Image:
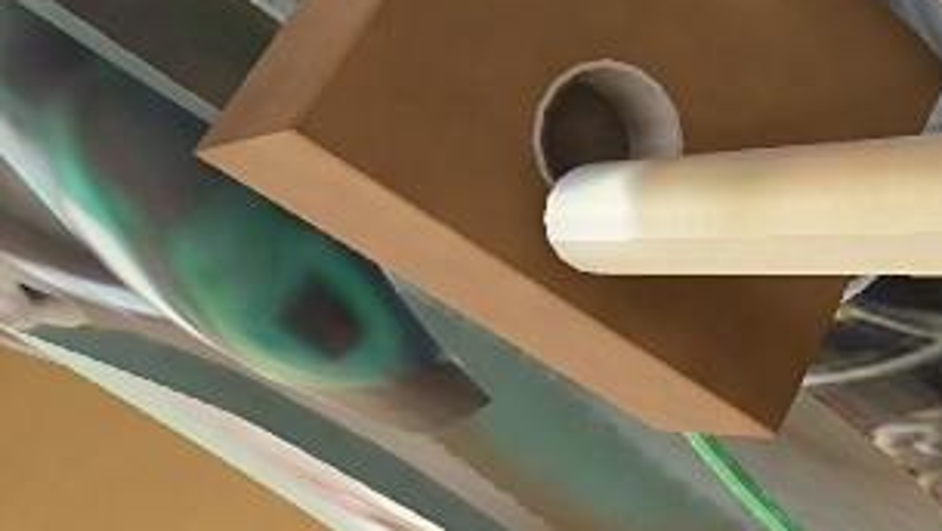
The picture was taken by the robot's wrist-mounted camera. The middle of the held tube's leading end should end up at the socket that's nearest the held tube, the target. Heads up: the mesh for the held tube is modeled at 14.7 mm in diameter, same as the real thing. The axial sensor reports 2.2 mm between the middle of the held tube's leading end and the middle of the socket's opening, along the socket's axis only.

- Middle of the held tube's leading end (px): (594, 218)
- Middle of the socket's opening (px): (610, 140)
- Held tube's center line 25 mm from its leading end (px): (696, 214)
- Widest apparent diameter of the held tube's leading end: 111 px
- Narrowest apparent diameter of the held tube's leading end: 100 px
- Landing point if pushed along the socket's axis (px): (586, 219)
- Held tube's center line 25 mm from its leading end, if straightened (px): (693, 207)
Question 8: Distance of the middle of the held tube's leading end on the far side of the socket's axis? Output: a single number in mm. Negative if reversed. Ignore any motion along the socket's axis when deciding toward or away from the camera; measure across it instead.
-5.4
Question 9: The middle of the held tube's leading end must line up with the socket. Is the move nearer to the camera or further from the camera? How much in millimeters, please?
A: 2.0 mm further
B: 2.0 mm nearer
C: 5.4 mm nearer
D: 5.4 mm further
D
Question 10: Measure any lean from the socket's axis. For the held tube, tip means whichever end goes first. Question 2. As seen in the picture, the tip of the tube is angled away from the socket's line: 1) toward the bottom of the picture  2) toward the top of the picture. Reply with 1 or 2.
2
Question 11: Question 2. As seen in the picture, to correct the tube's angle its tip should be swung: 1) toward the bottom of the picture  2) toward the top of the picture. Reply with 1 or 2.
1
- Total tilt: 2°
